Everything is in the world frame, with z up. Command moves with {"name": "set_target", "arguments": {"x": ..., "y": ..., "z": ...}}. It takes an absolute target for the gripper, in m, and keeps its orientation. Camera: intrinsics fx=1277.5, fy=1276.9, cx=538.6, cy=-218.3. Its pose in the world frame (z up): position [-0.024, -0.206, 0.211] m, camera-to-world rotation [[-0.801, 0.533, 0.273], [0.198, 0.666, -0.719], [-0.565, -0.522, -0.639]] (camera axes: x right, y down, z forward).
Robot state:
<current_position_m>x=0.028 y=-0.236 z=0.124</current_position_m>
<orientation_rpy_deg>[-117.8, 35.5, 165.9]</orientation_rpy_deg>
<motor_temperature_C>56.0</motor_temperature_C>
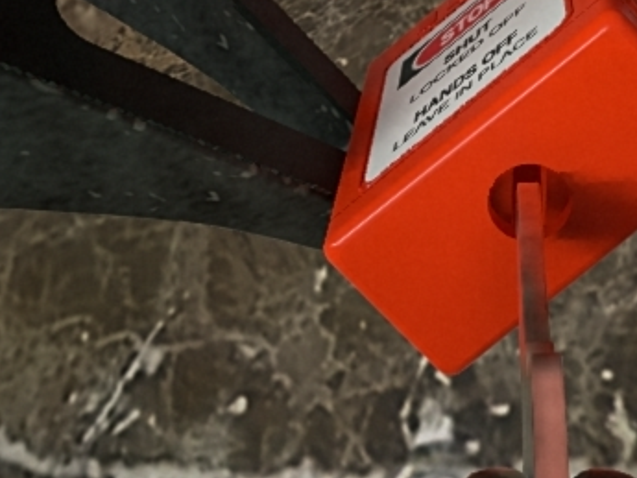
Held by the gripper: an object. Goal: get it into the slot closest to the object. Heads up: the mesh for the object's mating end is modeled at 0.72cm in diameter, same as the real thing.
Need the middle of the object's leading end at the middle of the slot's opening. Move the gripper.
{"name": "set_target", "arguments": {"x": 0.028, "y": -0.236, "z": 0.124}}
